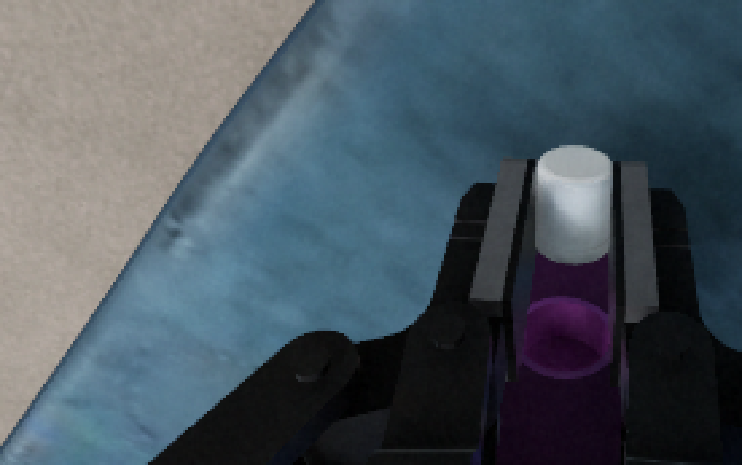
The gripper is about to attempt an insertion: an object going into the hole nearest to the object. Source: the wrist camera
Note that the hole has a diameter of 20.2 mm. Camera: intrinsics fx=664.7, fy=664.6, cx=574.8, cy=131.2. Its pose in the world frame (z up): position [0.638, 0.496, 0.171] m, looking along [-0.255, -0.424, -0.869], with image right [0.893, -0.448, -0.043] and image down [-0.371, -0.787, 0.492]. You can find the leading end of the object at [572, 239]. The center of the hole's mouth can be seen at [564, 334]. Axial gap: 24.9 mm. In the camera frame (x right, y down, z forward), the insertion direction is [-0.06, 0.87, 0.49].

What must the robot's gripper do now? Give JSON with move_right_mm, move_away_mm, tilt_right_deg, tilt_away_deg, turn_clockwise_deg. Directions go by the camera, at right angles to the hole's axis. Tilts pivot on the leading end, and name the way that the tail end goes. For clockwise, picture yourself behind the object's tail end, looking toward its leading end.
{"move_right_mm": -0.2, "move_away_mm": -2.5, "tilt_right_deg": 2, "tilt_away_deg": -1, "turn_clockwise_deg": 0}
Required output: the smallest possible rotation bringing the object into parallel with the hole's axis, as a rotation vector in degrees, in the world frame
[1, 0, -2]
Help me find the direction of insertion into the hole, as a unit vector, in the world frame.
[-0.51, -0.86, 0.00]
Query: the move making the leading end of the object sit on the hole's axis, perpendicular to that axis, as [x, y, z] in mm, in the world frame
[-0.1, 0.1, 2.5]
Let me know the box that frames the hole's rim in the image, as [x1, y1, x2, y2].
[518, 302, 609, 371]
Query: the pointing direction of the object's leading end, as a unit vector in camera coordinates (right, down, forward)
[-0.04, 0.88, 0.48]
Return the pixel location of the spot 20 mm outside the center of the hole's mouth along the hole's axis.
[569, 265]
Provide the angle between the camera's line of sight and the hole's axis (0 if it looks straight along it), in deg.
43.4 deg
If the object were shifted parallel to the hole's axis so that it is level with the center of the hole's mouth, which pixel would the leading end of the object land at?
[565, 326]
